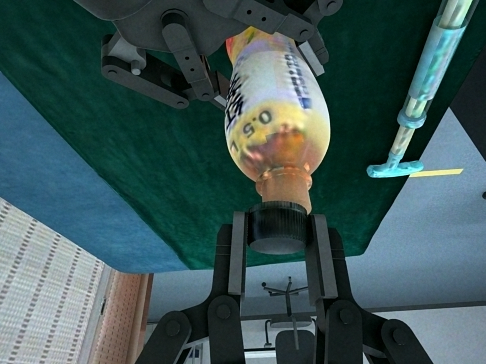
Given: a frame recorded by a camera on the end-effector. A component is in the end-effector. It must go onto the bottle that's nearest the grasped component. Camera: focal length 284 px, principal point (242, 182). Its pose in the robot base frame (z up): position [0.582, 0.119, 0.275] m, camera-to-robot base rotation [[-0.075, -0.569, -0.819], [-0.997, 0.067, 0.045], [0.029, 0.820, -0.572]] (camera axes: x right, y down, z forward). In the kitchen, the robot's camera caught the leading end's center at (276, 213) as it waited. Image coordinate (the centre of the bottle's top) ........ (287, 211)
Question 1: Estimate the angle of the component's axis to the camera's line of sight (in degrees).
67 degrees

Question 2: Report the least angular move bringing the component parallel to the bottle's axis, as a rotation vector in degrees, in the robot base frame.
[4, 5, 0]

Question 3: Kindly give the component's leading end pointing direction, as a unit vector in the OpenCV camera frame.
[0.04, -0.87, 0.50]

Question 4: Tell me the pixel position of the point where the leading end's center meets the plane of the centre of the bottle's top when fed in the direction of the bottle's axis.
(276, 209)

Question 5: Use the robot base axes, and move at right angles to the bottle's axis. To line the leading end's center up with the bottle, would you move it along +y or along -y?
-y

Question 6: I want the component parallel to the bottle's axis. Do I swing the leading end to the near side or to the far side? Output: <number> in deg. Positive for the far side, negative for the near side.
4

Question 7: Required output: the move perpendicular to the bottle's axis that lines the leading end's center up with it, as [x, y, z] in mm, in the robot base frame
[-3.0, -5.8, 0.0]

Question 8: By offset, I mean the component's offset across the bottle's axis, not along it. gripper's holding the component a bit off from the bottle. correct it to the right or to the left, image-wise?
to the right

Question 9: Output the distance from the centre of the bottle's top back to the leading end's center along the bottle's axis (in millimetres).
3 mm

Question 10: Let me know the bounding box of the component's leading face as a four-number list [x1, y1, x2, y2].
[246, 200, 306, 224]

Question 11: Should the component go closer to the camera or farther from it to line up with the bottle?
Farther

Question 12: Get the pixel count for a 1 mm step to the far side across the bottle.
0.9

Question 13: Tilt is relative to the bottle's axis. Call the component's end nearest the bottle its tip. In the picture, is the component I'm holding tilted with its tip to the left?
No

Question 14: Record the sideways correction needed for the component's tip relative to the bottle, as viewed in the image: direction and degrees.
Left, 4°

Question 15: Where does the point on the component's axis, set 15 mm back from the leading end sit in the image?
(277, 242)
